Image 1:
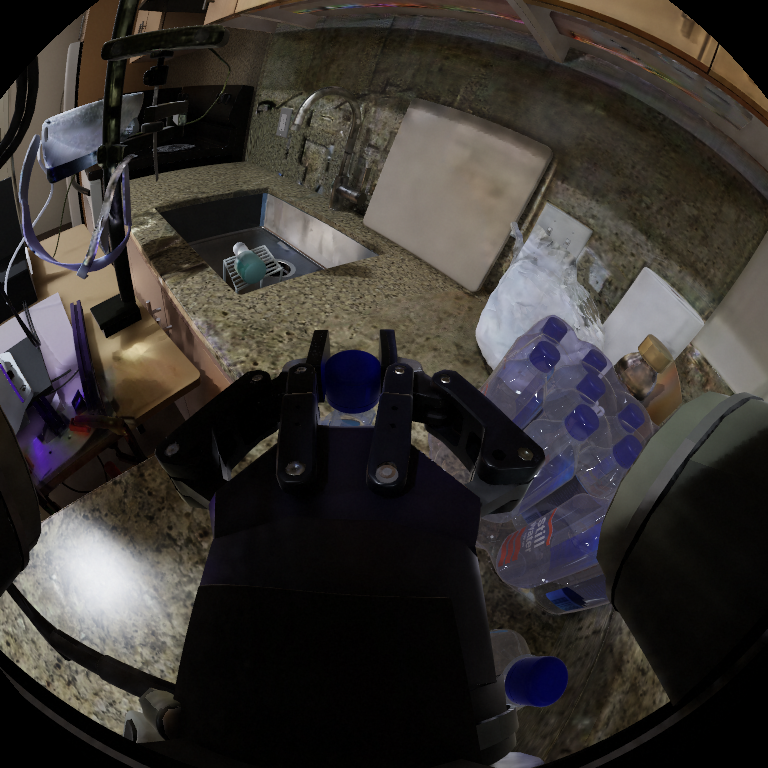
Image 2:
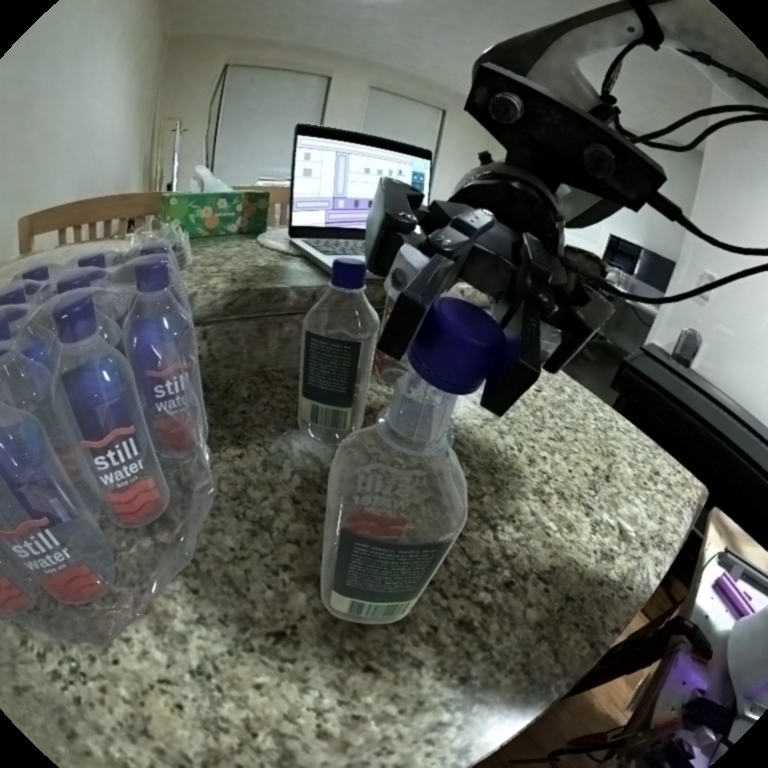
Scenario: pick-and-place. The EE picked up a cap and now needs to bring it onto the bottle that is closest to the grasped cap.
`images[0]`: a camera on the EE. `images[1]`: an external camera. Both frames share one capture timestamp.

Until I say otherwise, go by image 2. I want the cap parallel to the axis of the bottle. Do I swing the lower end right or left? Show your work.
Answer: Lower end at (444, 364)
20 mm back along its center line: (471, 320)
If it were straight, that would be at (459, 312)
The difference has a component of 13.0 px right
At about 3.07 px/mm, that's 13.0 / 3.07 = 4.2 mm
Its tail end leans asin(4.2 / 20) = 12° that way, so its lower end points left
So: Right
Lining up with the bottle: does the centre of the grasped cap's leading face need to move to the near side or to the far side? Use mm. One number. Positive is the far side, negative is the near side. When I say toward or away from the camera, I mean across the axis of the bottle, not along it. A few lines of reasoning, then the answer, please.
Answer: Image 2: lower end at (444, 364), bottle at (427, 387)
Image 1: lower end at (353, 394), bottle at (355, 411)
Let g be the gap along the axis, d the offset away from image 2's camera, and s the offset to the right in image 2
s ≈ 3.9 mm
In image 2 it looks 9.5 mm out along the axis: 0.86 g + 0.51 d - 0.01 s = 9.5
In image 1 it looks 8.2 mm out along the axis: 0.62 g - 0.75 d - 0.22 s = 8.2
Solving: g = 12.2 mm, d = -2.0 mm
So: +2.0
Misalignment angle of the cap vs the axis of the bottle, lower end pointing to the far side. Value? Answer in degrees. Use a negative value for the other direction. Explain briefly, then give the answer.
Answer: If it were straight, the cap would be seen about 64° from end-on
It's seen about 57° from end-on
Its tail end leans 64 - 57 = 7° to the near side, so its lower end points to the far side
So: +7
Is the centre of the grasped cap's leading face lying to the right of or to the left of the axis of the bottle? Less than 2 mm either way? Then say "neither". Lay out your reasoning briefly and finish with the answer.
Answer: Lower end at (444, 364), bottle at (427, 387)
Gap along the axis ≈ 12.2 mm
Pushed straight on, it lands at (436, 393)
Its miss has a component of 10.4 px right
Scale that way ≈ 2.68 px/mm
Offset = 10.4 / 2.68 = 3.9 mm
So: Right
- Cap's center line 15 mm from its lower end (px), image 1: (353, 372)
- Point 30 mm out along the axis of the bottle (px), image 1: (368, 375)
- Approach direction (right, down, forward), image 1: [-0.28, 0.65, 0.71]
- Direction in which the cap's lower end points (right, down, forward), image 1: [-0.06, 0.76, 0.65]
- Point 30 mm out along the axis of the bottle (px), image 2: (447, 313)
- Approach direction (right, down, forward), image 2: [-0.17, 0.83, 0.53]
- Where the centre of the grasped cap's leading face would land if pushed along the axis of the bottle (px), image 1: (348, 408)
